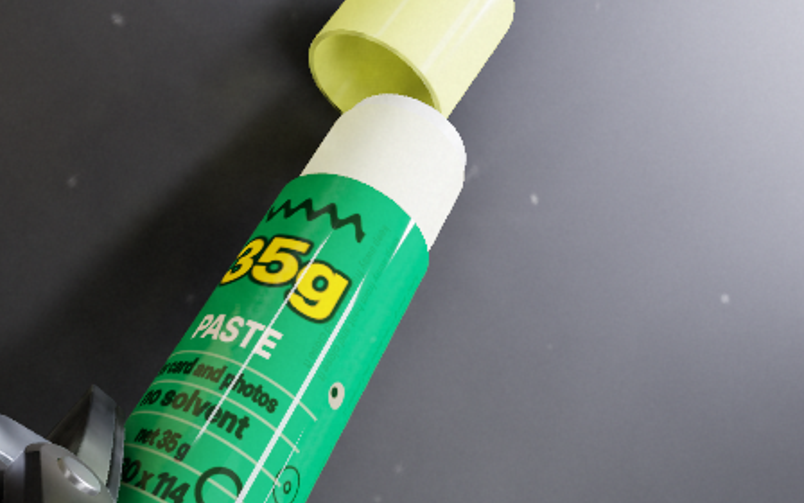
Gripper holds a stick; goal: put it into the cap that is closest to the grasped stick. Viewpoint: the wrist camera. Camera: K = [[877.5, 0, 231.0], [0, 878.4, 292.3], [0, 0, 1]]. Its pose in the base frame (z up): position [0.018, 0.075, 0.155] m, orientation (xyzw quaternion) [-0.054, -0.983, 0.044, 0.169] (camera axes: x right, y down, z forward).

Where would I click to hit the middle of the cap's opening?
(372, 89)
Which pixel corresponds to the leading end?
(404, 144)
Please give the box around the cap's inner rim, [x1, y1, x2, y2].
[313, 34, 434, 139]
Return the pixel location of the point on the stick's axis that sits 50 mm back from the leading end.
(288, 339)
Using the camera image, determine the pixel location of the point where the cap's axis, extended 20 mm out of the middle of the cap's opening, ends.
(317, 164)
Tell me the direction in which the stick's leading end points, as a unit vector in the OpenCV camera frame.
[0.48, -0.73, 0.48]
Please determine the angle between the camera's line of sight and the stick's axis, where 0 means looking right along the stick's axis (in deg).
47.2°
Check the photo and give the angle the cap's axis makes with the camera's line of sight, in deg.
57.9°
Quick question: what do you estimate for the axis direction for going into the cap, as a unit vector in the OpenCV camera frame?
[0.57, -0.77, 0.28]
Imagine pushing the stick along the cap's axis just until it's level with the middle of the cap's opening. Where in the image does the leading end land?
(420, 122)
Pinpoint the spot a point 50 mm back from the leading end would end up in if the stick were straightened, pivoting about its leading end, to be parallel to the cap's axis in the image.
(259, 348)
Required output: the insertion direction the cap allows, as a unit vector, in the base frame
[-0.70, -0.71, 0.00]
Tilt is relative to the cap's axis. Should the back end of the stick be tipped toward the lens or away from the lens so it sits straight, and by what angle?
Away from the lens, 12.5°
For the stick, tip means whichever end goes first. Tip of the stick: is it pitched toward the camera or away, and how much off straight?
Away, 12.5°
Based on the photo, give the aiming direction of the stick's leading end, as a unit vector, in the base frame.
[-0.68, -0.70, -0.22]
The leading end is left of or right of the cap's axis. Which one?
Right
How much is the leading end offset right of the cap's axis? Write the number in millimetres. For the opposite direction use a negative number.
11.4
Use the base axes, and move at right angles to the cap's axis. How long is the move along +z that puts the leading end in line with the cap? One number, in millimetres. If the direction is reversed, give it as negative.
-3.2
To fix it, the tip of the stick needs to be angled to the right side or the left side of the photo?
It needs to be angled to the right side.
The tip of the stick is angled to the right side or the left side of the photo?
It is angled to the left side.
